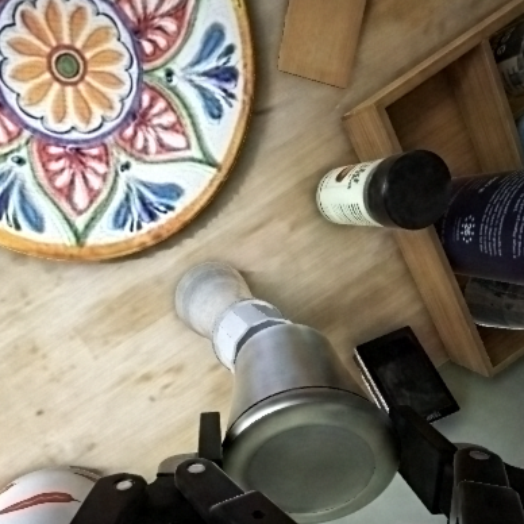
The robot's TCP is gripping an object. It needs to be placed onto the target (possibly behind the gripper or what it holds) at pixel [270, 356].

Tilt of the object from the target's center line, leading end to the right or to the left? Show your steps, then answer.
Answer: Leading end at (285, 367)
50 mm back along its center line: (304, 445)
If it were straight, that would be at (331, 411)
The difference has a component of 22.6 px to the left
At about 2.55 px/mm, that's 22.6 / 2.55 = 8.9 mm
Its rear end leans asin(8.9 / 50) = 10° that way, so its leading end points to the right
Answer: Right
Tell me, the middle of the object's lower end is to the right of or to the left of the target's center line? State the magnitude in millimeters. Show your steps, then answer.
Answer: Leading end at (285, 367), target at (270, 356)
Gap along the axis ≈ 24.5 mm
Pushed straight on, it lands at (269, 352)
Its miss has a component of 1.5 px to the left
Scale that way ≈ 1.84 px/mm
Offset = 1.5 / 1.84 = 0.8 mm
Answer: 0.8 mm left
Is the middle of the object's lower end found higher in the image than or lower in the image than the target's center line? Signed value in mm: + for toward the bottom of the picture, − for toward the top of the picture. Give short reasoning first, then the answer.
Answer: Leading end at (285, 367), target at (270, 356)
Gap along the axis ≈ 24.5 mm
Pushed straight on, it lands at (269, 352)
Its miss has a component of 4.5 px toward the top of the picture
Scale that way ≈ 1.83 px/mm
Offset = 4.5 / 1.83 = 2.5 mm
Answer: -2.5
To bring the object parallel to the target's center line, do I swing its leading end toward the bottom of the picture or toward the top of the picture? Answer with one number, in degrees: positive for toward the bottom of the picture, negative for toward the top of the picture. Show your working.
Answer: Leading end at (285, 367)
50 mm back along its center line: (304, 445)
If it were straight, that would be at (331, 411)
The difference has a component of 34.8 px toward the bottom of the picture
At about 2.47 px/mm, that's 34.8 / 2.47 = 14.1 mm
Its rear end leans asin(14.1 / 50) = 16° that way, so its leading end points toward the top of the picture
Answer: +16
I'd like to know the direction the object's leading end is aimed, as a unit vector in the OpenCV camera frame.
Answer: [-0.03, -0.54, 0.84]
